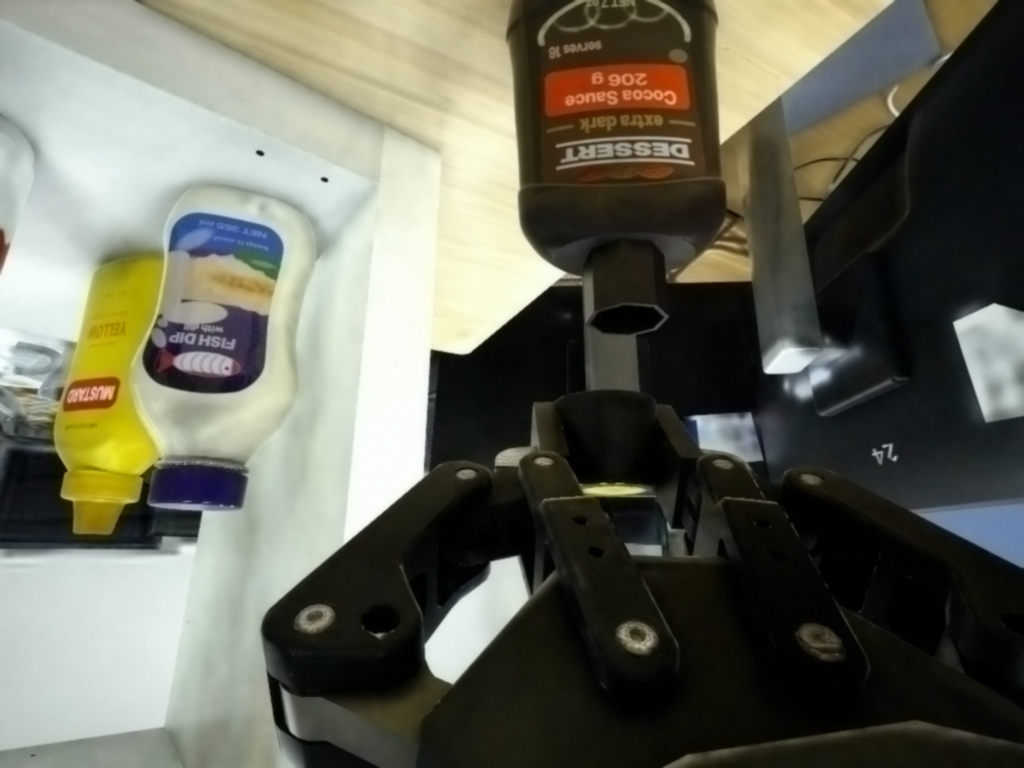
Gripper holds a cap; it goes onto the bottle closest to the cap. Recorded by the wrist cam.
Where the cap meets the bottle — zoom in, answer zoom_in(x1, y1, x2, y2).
zoom_in(460, 250, 750, 540)
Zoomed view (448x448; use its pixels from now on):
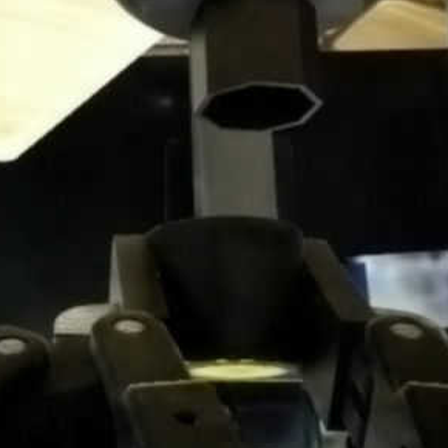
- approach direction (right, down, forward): [0.01, -0.95, 0.31]
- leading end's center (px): (221, 238)
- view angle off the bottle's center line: 66 degrees
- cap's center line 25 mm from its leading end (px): (227, 363)
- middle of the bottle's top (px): (257, 109)
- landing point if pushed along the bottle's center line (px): (216, 114)

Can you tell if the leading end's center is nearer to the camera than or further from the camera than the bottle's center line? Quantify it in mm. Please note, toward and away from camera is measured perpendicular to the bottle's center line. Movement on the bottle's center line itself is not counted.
further, 1.4 mm

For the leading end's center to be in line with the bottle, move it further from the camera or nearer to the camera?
nearer
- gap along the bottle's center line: 27.3 mm
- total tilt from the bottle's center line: 0 degrees
